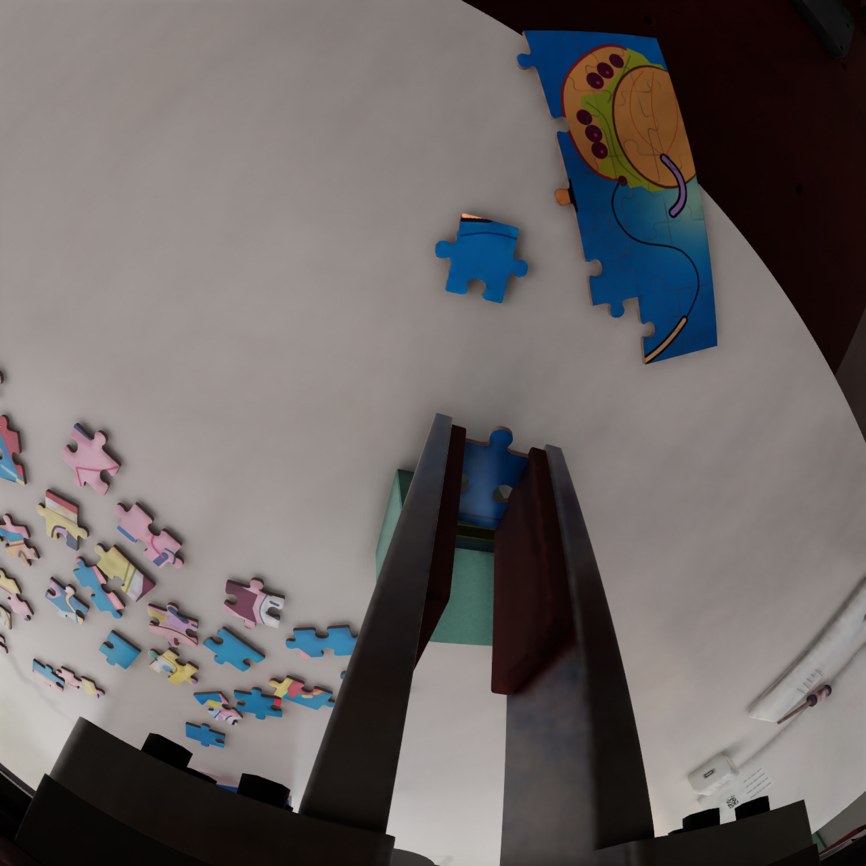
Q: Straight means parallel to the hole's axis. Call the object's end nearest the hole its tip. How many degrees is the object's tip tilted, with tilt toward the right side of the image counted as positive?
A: -3°

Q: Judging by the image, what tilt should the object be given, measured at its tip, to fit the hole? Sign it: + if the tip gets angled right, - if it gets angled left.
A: 3°

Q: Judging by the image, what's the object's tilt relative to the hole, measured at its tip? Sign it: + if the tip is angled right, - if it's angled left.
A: -3°

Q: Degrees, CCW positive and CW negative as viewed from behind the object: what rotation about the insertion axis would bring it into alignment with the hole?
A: 9°

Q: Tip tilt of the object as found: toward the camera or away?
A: As found, the tip is tilted 14° away from the camera.

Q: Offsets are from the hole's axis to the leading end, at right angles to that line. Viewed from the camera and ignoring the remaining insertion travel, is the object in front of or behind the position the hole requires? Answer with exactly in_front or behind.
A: in_front

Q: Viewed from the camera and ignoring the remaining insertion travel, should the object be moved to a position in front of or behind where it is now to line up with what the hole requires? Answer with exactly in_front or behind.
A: behind

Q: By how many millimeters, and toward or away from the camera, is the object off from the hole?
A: 1.9 mm toward the camera.
